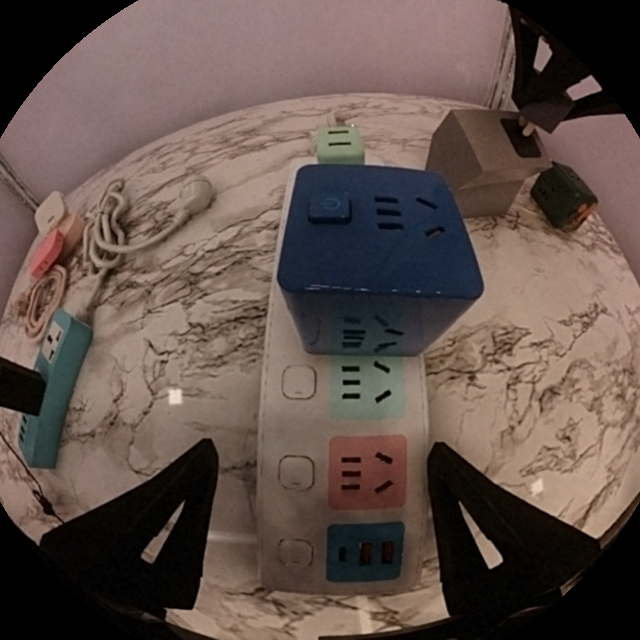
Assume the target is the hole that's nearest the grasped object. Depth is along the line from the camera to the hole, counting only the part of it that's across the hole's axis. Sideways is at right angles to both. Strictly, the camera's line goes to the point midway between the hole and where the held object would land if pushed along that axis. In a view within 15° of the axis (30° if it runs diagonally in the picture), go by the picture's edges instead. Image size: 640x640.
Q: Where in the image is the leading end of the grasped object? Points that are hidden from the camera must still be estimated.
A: [522, 129]
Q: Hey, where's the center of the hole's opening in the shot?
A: [521, 137]
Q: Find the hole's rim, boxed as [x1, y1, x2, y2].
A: [497, 118, 543, 158]
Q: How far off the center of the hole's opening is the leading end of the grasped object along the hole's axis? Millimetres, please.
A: 4.9 mm
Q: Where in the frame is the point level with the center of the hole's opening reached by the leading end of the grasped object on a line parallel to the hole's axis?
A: [518, 132]
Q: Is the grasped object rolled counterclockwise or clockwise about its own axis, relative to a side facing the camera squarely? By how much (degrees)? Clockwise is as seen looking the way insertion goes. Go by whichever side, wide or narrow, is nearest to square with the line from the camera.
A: 30° counterclockwise
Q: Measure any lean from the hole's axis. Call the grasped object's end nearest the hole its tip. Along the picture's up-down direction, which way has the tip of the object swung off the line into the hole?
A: Downward
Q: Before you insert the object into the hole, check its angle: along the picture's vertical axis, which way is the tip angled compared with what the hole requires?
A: Down
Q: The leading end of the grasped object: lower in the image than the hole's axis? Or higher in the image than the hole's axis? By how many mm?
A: 4.5 mm higher
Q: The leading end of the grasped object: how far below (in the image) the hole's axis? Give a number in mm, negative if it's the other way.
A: -4.5
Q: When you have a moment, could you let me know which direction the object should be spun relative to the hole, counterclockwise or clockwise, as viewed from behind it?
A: Counterclockwise
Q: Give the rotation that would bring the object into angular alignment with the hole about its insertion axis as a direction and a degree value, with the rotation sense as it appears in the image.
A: anticlockwise 32 deg
